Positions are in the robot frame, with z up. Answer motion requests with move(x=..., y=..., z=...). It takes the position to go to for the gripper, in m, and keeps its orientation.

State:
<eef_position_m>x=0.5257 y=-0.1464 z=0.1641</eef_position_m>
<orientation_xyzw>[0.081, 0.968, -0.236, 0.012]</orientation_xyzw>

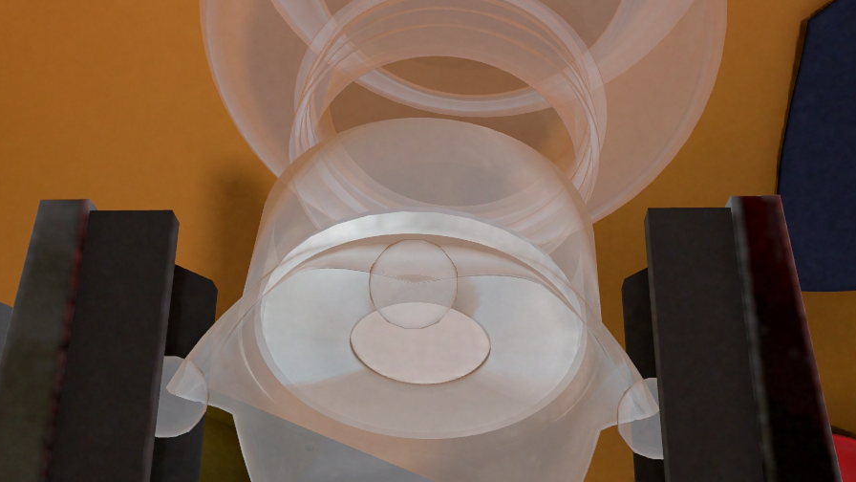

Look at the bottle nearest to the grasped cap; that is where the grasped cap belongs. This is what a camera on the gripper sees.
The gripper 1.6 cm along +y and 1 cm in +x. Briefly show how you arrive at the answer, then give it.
Now at x=0.5257 y=-0.1464 z=0.1641
Move by x=0.0100 y=0.0160 z=0.0000
x: 0.5257 + 0.0100 = 0.5357
y: -0.1464 + 0.0160 = -0.1304
z: 0.1641 + 0.0000 = 0.1641
=> move(x=0.5357, y=-0.1304, z=0.1641)
